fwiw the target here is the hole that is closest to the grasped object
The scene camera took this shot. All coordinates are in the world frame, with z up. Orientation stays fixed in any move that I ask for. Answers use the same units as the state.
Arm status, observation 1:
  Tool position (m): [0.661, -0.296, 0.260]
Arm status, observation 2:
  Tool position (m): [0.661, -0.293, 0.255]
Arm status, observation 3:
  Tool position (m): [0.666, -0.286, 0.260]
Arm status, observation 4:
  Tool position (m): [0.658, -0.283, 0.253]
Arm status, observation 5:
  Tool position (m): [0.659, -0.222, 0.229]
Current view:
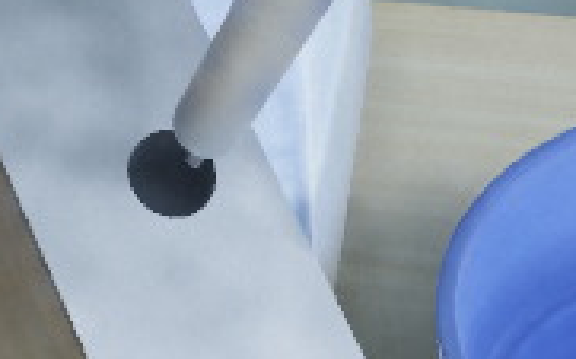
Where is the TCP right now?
[0.659, -0.222, 0.229]

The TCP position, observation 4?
[0.658, -0.283, 0.253]

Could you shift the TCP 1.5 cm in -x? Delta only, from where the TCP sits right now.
[-0.015, 0.000, 0.000]
